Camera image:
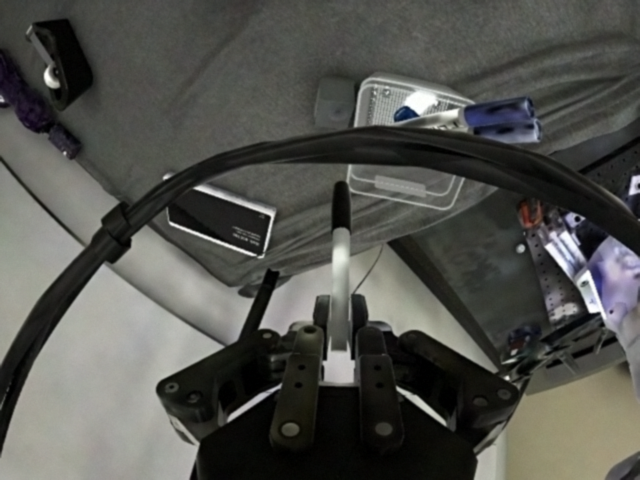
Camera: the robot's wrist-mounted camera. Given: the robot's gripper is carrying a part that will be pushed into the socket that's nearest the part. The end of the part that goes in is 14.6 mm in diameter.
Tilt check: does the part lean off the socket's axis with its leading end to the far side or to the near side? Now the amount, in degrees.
Far side, 20 degrees
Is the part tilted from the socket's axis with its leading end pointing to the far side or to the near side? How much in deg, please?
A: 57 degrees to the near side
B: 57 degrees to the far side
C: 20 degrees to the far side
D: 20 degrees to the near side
C
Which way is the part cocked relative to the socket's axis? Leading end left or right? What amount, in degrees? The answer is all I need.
Right, 1 degree
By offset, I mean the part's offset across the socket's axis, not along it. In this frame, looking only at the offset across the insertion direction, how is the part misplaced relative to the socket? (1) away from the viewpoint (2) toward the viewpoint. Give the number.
1
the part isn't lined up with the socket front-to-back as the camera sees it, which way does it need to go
forward, toward the camera
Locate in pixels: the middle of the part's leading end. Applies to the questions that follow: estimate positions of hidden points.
[341, 186]
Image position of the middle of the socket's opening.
[337, 115]
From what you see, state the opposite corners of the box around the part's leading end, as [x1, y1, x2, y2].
[333, 180, 349, 192]
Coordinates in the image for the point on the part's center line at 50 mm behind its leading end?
[341, 231]
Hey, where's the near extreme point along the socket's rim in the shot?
[337, 109]
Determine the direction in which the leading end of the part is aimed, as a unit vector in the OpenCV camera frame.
[0.06, -0.77, 0.64]
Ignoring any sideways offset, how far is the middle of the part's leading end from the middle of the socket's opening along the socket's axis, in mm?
80.6 mm
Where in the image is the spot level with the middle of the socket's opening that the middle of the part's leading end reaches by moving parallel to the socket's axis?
[340, 116]
